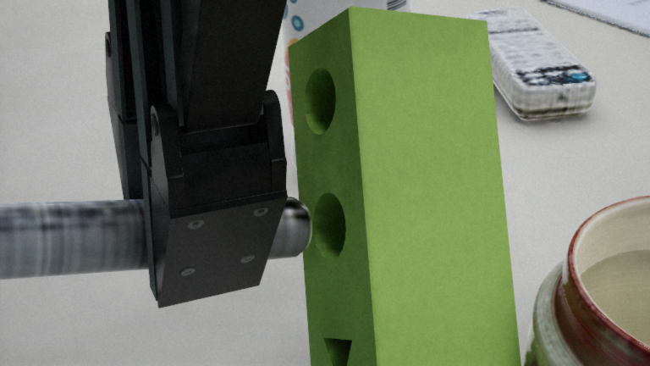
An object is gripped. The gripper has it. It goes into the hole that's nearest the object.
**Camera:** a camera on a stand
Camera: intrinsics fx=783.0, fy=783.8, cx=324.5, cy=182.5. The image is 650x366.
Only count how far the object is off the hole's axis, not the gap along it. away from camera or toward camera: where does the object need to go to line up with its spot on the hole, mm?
toward camera, 3.1 mm
